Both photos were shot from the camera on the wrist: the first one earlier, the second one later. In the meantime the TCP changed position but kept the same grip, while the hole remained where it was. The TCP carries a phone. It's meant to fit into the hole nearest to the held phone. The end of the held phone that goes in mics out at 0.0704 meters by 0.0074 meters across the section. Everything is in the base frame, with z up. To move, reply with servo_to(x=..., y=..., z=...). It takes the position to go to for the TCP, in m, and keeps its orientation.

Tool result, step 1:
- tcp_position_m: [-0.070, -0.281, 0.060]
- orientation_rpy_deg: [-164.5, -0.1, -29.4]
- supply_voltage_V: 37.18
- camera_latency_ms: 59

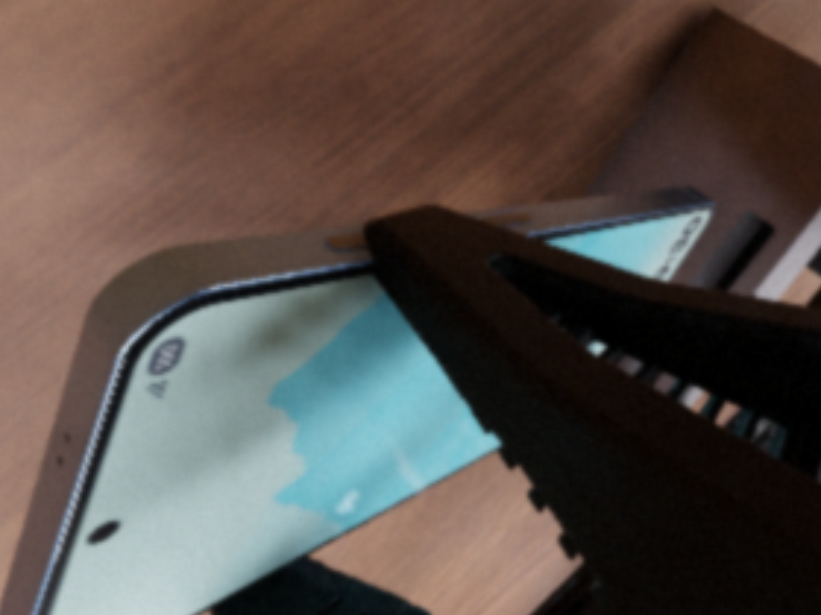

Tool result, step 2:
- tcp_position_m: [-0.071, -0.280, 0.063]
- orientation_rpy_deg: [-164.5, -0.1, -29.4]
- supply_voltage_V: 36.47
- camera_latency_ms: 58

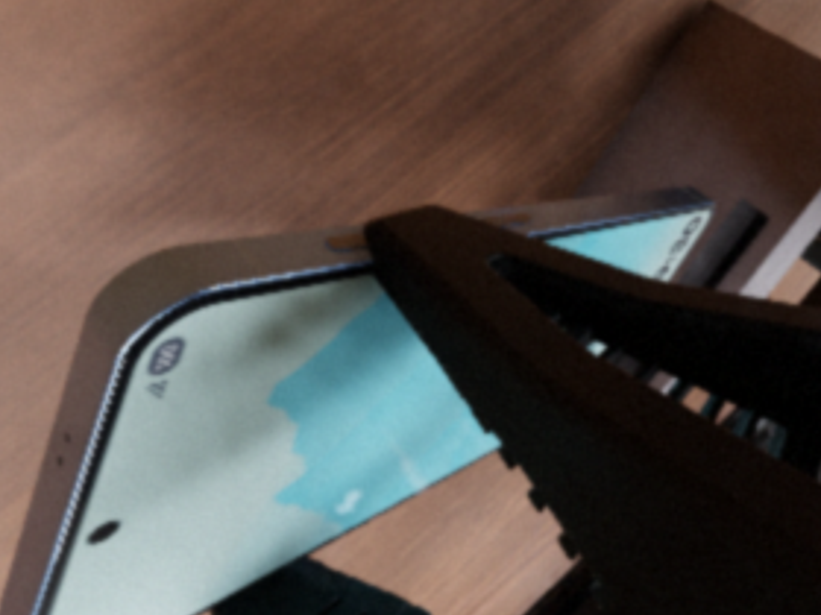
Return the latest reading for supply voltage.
36.47 V
